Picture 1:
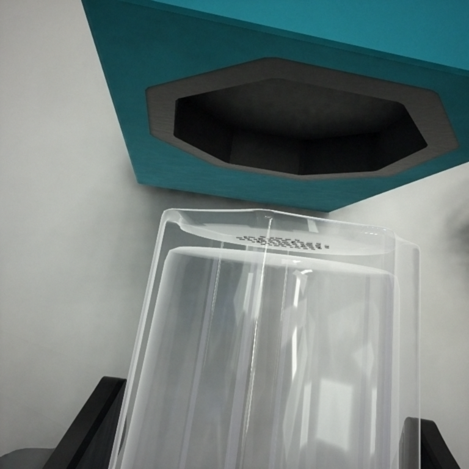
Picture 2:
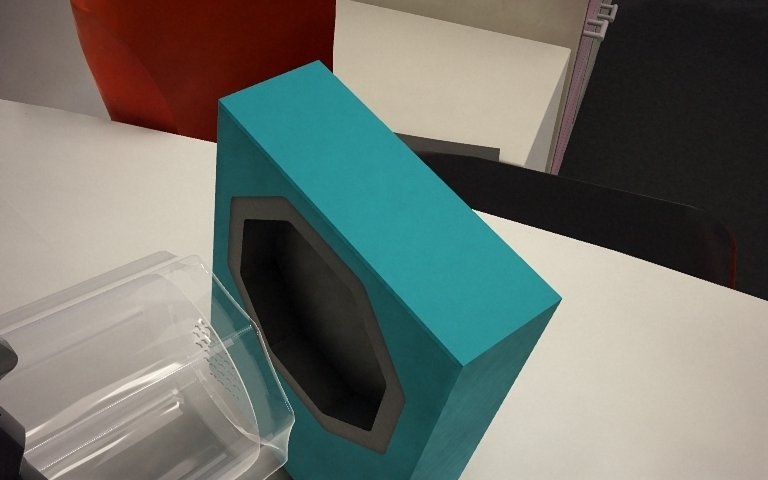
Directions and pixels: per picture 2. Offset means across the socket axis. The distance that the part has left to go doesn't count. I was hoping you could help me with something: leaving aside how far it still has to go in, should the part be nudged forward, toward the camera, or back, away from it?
back
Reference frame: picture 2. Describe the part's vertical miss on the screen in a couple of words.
Too far up
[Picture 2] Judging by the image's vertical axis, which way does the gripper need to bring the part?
Down
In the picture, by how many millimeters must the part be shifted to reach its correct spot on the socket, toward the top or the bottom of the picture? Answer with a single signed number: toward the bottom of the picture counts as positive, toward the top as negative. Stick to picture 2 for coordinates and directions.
+4.3 mm
